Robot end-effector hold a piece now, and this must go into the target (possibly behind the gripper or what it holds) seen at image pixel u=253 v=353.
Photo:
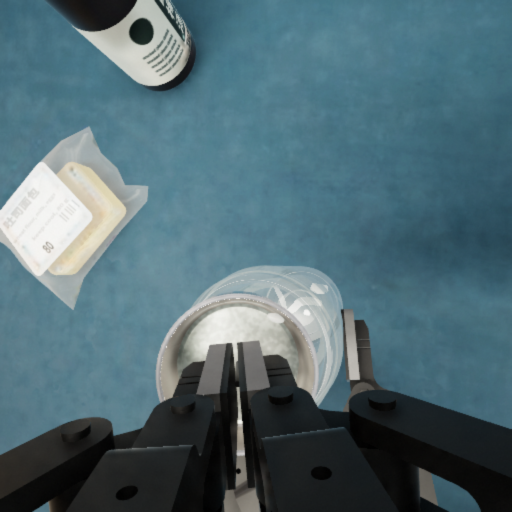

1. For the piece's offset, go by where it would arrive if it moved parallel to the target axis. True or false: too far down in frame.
False
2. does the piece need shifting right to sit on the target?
yes
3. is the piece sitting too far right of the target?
no
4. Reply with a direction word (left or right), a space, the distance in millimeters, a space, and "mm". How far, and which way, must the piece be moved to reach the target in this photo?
right 4 mm
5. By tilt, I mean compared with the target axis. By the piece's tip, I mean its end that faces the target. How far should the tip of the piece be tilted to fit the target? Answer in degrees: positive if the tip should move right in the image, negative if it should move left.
+14°
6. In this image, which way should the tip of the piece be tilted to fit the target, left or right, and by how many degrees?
Right, 14 degrees
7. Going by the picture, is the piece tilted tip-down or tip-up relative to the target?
tip-up
